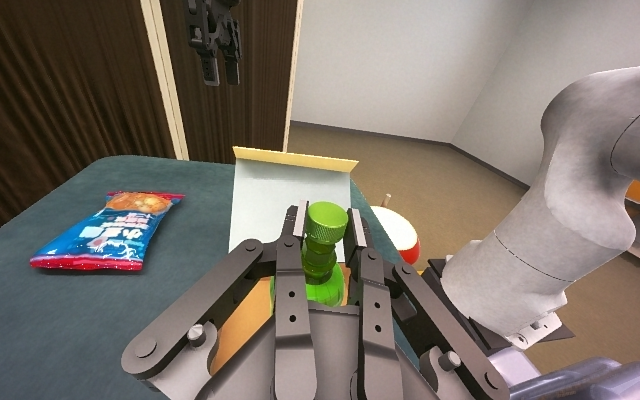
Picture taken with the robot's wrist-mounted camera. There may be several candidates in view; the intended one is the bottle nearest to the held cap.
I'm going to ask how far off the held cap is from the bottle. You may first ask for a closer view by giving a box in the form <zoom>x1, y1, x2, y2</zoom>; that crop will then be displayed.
<zoom>280, 180, 380, 280</zoom>
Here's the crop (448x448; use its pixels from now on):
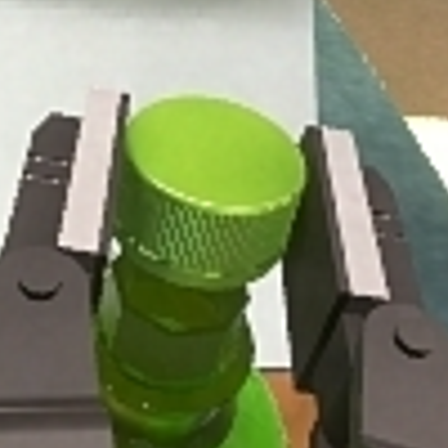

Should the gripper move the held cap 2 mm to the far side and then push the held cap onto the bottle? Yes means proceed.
No. That move goes the wrong way. Shift the held cap 2 mm to the near side. Then push it straight on.

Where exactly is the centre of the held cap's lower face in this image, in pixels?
(196, 221)

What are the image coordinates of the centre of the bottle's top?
(180, 280)

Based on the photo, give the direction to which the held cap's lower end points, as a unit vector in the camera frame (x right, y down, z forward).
[-0.19, 0.81, 0.55]

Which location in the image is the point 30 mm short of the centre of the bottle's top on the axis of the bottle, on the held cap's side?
(219, 148)

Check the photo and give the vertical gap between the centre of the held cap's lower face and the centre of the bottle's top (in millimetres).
13 mm

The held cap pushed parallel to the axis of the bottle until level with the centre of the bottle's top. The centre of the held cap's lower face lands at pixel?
(181, 273)
